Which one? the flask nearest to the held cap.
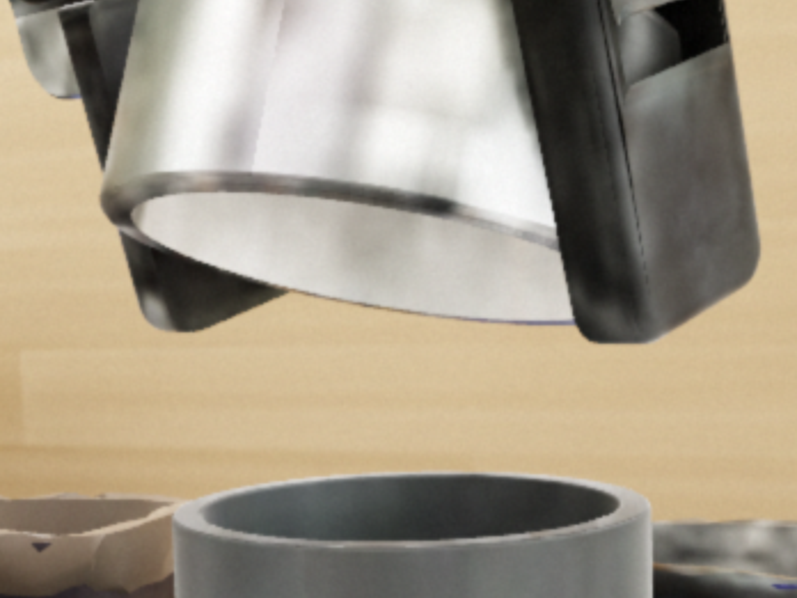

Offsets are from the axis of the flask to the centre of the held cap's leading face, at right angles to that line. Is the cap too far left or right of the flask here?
left

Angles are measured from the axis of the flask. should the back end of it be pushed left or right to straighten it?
left

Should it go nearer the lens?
No

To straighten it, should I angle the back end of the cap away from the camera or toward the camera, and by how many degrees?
Toward the camera, 11 degrees

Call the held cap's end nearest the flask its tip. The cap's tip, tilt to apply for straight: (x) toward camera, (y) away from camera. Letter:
y
